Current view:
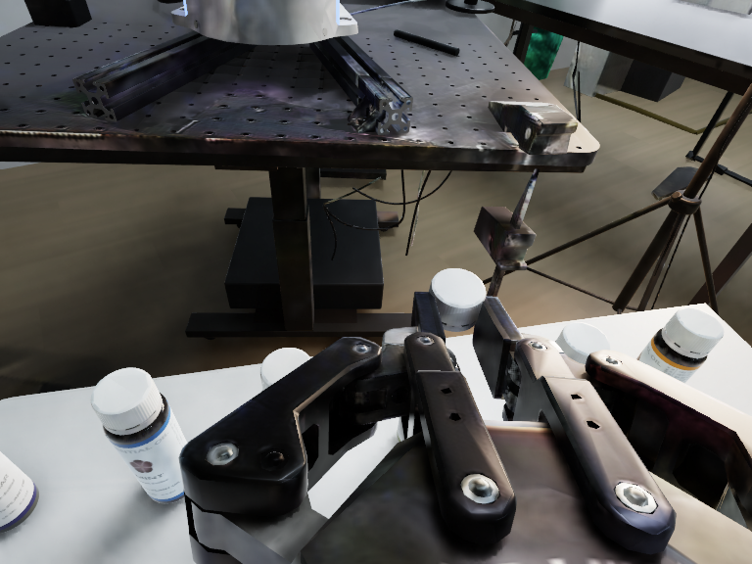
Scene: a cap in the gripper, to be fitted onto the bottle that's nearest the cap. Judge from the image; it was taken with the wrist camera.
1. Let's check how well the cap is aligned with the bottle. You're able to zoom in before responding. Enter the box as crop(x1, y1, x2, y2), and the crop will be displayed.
crop(370, 270, 510, 410)
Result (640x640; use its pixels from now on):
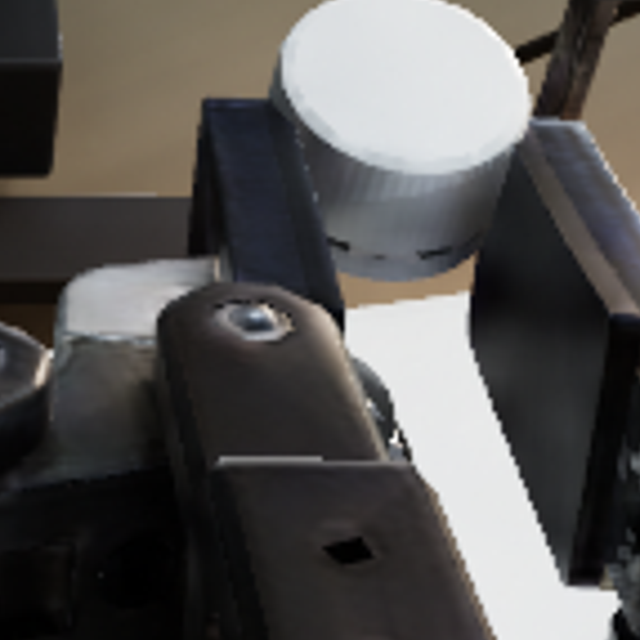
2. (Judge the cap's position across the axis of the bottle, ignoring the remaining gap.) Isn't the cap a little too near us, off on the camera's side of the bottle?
No
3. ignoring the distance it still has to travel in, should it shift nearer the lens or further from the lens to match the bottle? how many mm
nearer the lens, 2.4 mm
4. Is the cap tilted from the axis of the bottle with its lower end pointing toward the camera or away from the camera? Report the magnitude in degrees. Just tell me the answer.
away, 4°
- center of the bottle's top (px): (312, 406)
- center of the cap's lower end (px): (374, 183)
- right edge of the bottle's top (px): (395, 429)
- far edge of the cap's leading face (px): (396, 97)
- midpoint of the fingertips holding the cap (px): (376, 215)
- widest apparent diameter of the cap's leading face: 250 px
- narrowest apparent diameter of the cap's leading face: 185 px
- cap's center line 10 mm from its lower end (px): (396, 107)
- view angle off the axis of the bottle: 39°
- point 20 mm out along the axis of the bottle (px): (347, 268)
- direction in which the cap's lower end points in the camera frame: [-0.05, 0.68, 0.73]
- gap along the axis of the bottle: 28.7 mm
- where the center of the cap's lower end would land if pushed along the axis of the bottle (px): (321, 388)
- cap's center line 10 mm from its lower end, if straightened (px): (396, 101)
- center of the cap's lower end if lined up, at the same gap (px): (365, 201)
